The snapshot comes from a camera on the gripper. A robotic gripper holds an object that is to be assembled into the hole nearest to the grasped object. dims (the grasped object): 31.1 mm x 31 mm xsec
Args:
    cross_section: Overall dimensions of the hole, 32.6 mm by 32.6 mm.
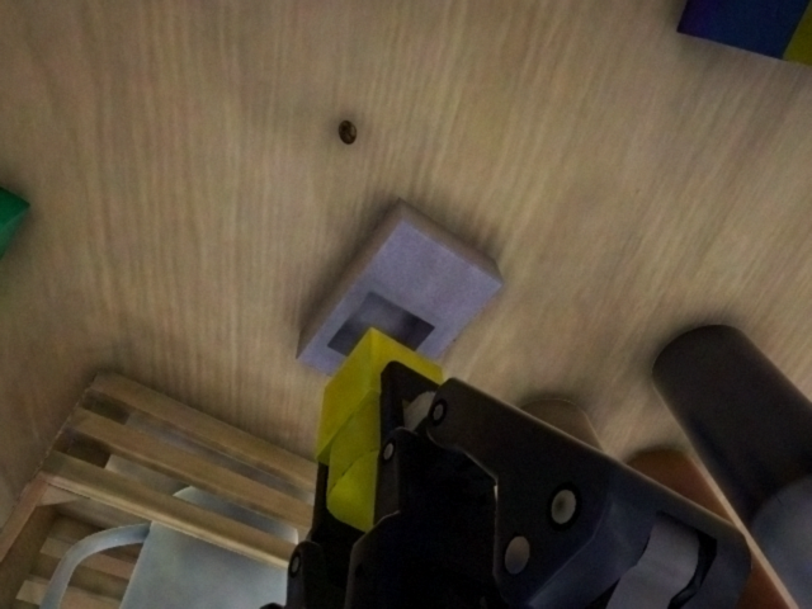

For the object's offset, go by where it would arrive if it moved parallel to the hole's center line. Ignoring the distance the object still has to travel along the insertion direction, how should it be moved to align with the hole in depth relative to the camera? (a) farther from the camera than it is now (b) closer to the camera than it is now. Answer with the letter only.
a

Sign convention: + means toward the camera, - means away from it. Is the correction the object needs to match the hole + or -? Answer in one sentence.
The correction is -.

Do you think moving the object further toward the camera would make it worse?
Yes

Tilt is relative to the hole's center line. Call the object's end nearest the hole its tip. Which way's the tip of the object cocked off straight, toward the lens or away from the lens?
Away

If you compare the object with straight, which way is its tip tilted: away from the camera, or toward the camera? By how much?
Away from the camera, 7 degrees

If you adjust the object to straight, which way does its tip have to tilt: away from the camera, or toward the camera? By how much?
Toward the camera, 7 degrees
